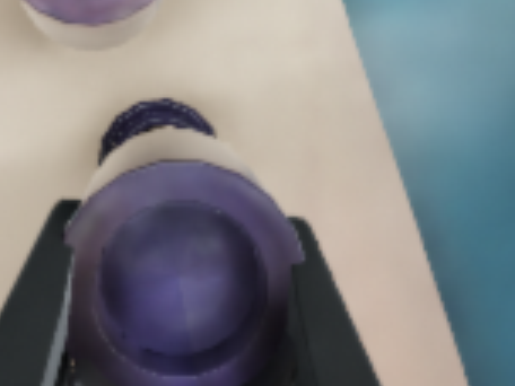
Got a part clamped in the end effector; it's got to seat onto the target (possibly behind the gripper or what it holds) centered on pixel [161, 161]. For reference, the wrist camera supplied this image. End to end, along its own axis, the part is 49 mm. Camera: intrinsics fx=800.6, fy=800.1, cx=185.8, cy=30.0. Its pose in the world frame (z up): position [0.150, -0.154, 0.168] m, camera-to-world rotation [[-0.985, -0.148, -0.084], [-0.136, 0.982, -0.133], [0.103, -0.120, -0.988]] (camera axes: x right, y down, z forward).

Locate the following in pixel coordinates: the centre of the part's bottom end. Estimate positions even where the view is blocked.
[172, 216]

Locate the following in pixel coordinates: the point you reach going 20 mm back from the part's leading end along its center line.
[175, 243]

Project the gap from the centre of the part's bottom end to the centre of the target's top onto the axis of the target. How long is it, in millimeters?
Hard to tell when looking along the axis: about 9 to 26 mm. A look from the side would help.

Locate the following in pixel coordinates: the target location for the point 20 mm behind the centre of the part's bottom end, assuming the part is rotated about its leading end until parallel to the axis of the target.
[184, 231]

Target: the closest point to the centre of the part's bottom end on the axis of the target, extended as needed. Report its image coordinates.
[169, 166]

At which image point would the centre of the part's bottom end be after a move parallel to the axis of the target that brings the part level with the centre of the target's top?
[164, 205]

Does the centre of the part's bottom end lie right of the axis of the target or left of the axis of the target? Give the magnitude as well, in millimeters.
0.5 mm right

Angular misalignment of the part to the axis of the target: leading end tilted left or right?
right

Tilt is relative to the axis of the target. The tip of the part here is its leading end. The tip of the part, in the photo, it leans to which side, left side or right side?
right

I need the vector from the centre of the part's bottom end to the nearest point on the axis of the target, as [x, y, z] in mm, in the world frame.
[1.7, -8.3, 0.0]

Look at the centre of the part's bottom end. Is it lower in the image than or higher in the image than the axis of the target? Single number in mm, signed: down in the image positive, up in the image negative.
8.4

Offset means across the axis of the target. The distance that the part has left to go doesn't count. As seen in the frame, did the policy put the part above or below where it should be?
Below

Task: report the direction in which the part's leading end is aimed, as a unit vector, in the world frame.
[-0.05, -0.09, -0.99]

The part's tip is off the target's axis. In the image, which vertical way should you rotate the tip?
Down

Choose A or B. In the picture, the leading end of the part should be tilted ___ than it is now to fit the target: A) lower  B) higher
A
